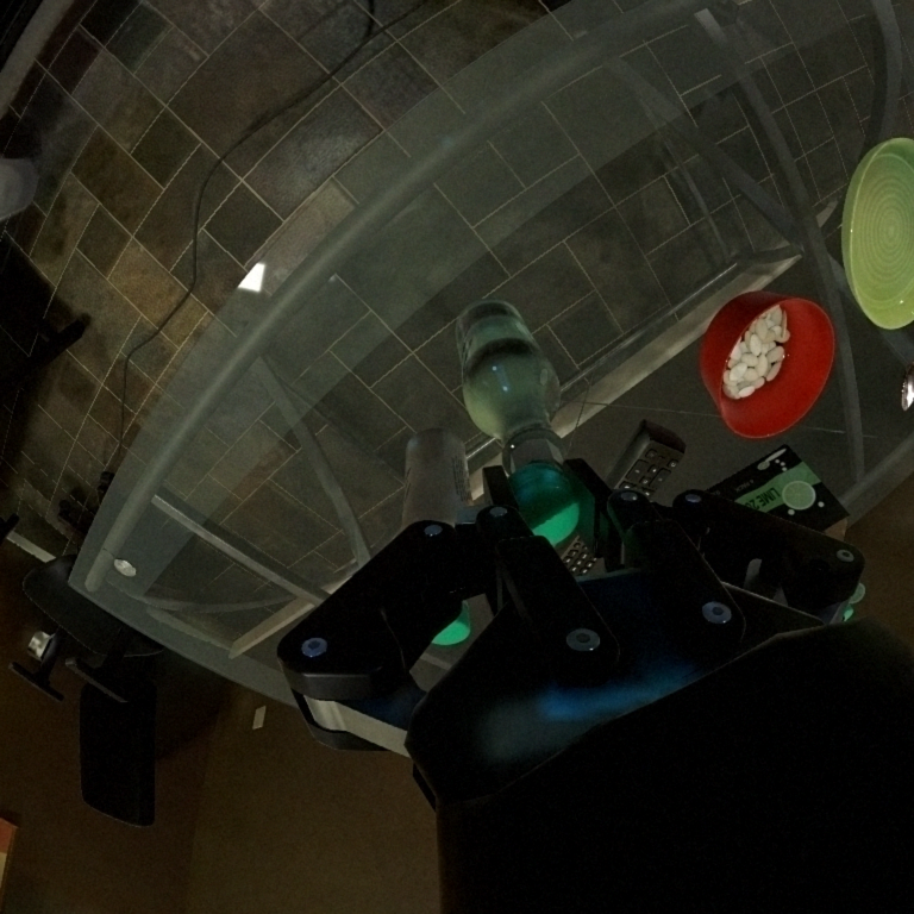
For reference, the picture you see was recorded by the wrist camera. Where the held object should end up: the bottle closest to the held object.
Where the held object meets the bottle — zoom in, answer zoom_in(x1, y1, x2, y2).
zoom_in(450, 420, 580, 550)
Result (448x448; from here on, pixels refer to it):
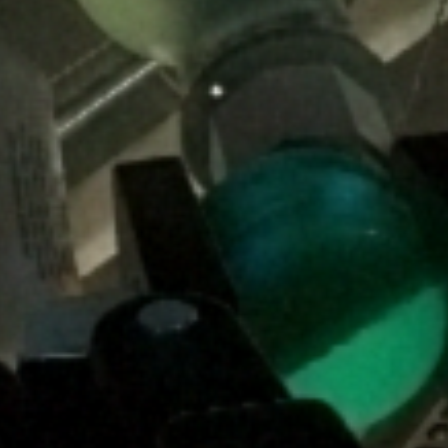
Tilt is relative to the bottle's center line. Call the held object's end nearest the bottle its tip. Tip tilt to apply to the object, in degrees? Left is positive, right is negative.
-4°
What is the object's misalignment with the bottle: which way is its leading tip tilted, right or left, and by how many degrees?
Left, 4 degrees
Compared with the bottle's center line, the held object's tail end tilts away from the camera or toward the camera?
toward
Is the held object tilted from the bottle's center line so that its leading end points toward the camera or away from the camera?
away
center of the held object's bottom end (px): (295, 256)
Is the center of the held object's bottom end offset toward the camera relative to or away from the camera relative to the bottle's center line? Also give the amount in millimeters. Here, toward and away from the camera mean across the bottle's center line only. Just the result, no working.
0 mm
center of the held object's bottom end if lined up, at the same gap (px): (329, 244)
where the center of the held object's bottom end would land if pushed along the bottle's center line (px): (284, 217)
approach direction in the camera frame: [-0.06, -0.59, 0.80]
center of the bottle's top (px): (316, 205)
